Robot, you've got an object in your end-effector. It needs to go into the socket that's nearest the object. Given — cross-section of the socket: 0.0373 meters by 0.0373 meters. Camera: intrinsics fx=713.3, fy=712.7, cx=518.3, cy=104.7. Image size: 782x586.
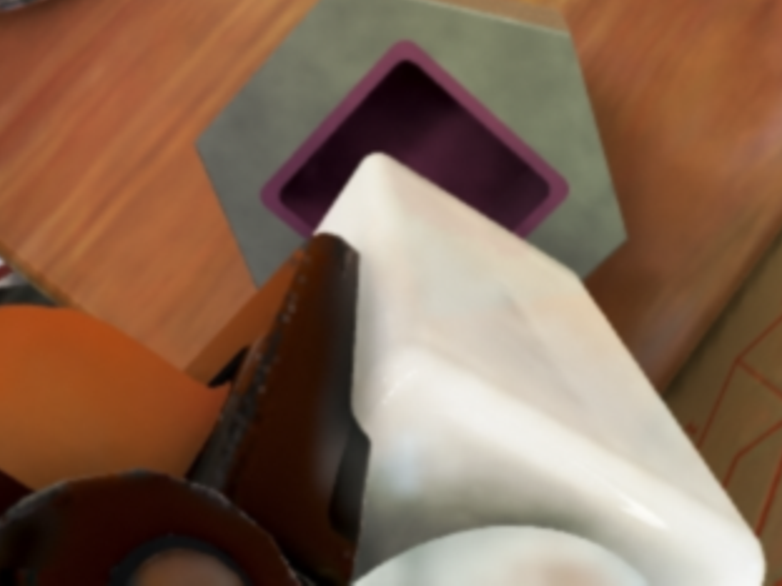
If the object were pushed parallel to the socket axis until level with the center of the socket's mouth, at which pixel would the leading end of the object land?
(439, 208)
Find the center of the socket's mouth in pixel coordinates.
(414, 193)
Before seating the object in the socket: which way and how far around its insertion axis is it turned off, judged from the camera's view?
counterclockwise 8°
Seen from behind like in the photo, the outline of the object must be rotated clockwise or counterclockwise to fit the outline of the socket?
clockwise
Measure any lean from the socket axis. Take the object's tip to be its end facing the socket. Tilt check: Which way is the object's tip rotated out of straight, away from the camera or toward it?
The tip is rotated 14° away from the camera.
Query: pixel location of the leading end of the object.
(410, 321)
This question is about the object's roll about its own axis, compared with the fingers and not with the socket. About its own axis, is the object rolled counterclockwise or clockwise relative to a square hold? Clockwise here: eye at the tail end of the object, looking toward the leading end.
counterclockwise
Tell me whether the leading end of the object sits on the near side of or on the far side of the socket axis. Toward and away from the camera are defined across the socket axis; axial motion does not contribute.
far side
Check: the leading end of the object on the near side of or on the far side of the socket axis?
far side
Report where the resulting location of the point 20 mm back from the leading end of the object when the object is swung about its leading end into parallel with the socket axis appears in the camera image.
(384, 423)
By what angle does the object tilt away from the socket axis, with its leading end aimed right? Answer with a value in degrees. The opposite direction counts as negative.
-8
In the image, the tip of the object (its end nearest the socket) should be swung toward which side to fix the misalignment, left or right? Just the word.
right
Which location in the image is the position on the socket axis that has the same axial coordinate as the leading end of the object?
(375, 300)
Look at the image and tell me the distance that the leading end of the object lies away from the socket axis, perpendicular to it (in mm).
6
